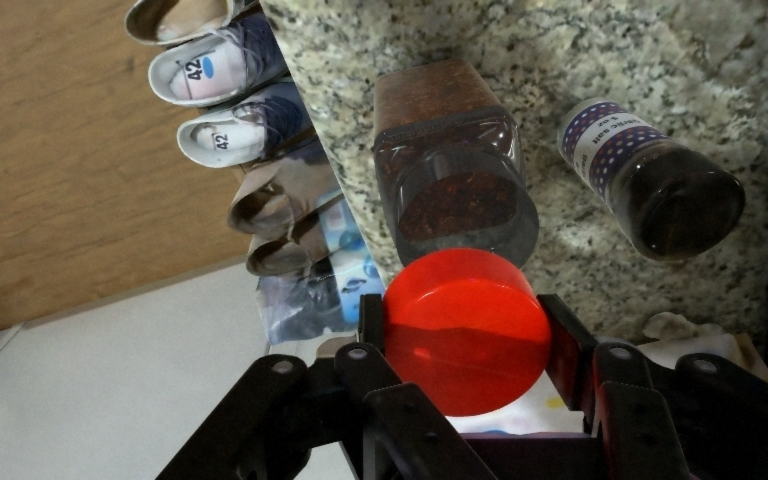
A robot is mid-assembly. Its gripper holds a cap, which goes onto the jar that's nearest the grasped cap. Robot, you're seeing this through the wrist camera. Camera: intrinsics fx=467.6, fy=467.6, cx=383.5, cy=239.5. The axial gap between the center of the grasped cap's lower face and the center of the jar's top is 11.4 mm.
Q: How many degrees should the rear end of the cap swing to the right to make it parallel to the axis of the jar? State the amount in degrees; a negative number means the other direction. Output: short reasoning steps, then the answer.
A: Leading end at [455, 315]
20 mm back along its center line: [465, 352]
If it were straight, that would be at [464, 357]
The difference has a component of 2.4 px to the right
At about 3.12 px/mm, that's 2.4 / 3.12 = 0.8 mm
Its rear end leans asin(0.8 / 20) = 2° that way, so its leading end points to the left
Answer: -2

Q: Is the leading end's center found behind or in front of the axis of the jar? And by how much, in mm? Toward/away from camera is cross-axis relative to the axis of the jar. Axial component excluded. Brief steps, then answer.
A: Leading end at [455, 315], jar at [467, 238]
Gap along the axis ≈ 11.4 mm
Pushed straight on, it lands at [451, 295]
Its miss has a component of 52.2 px away from the viewer
Scale that way ≈ 2.19 px/mm
Offset = 52.2 / 2.19 = 23.8 mm
Answer: behind, 23.8 mm

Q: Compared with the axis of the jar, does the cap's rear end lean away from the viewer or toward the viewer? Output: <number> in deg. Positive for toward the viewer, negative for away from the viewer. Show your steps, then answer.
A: Leading end at [455, 315]
20 mm back along its center line: [465, 352]
If it were straight, that would be at [464, 357]
The difference has a component of 4.7 px toward the viewer
At about 2.19 px/mm, that's 4.7 / 2.19 = 2.1 mm
Its rear end leans asin(2.1 / 20) = 6° that way, so its leading end points away from the viewer
Answer: +6
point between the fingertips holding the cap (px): [455, 314]
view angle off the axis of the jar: 34°
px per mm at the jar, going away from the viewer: 2.4
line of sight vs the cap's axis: 36°
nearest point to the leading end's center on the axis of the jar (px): [472, 256]
